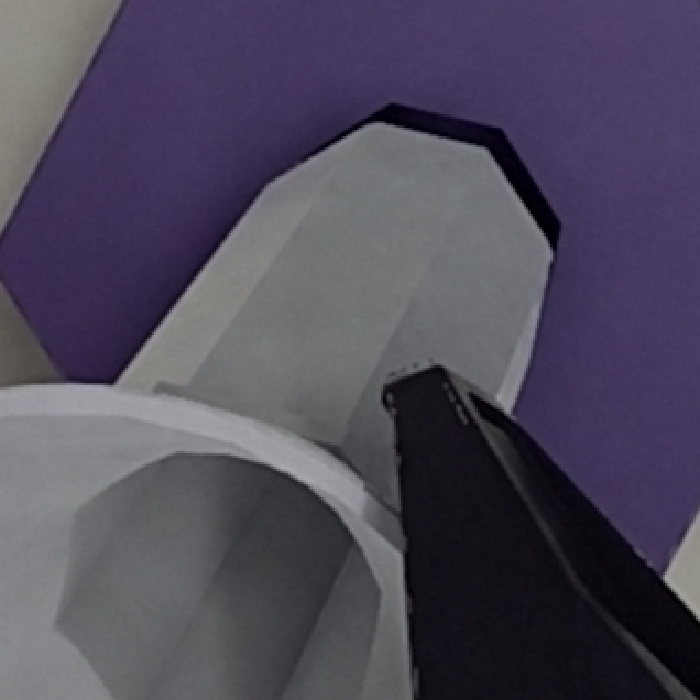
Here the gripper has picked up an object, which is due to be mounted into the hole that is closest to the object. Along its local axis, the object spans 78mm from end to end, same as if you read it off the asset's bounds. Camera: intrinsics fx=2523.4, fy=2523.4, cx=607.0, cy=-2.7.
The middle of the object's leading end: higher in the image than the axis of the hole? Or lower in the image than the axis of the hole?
Higher
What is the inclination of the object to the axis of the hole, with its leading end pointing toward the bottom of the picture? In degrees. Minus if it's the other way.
-11
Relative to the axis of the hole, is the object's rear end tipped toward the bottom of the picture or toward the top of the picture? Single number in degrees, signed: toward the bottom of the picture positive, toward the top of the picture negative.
11
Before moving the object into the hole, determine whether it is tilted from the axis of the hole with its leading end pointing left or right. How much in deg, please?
Right, 5°
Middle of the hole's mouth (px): (415, 248)
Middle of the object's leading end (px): (408, 256)
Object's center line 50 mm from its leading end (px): (250, 545)
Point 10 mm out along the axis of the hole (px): (403, 266)
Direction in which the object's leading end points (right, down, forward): [0.11, -0.24, 0.96]
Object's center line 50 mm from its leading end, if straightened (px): (321, 383)
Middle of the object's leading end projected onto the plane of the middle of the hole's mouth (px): (429, 226)
